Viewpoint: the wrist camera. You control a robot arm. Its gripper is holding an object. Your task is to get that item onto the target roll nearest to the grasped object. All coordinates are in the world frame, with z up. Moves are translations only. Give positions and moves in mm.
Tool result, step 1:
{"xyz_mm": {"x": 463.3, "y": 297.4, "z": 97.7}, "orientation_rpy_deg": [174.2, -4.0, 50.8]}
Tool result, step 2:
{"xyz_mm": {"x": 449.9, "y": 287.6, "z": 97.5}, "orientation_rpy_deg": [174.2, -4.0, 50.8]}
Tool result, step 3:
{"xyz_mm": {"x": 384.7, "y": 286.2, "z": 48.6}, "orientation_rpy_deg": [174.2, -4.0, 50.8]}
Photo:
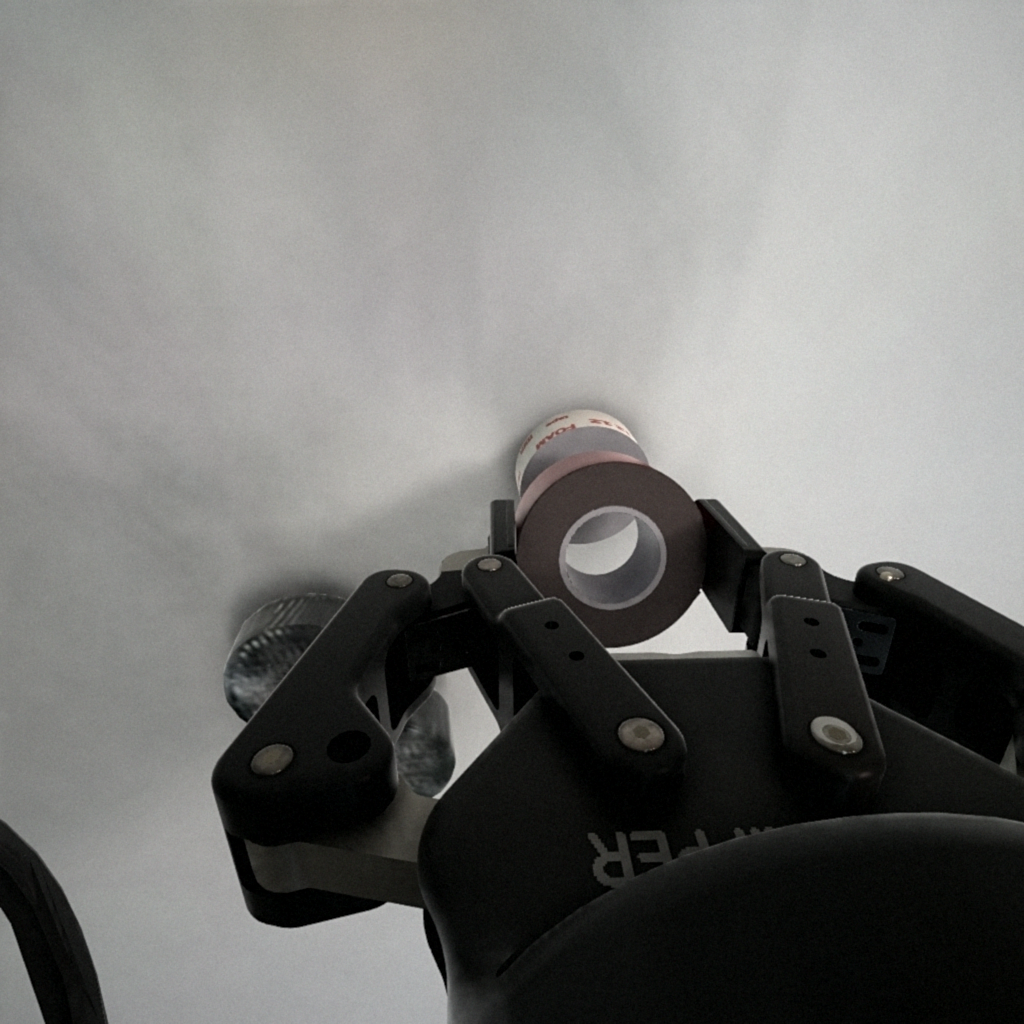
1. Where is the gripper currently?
{"x": 384.7, "y": 286.2, "z": 48.6}
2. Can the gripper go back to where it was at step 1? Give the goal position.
{"x": 463.3, "y": 297.4, "z": 97.7}
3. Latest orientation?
[174.2, -4.0, 50.8]
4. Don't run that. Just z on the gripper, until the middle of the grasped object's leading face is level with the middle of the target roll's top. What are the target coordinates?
{"x": 384.7, "y": 286.2, "z": 23.2}
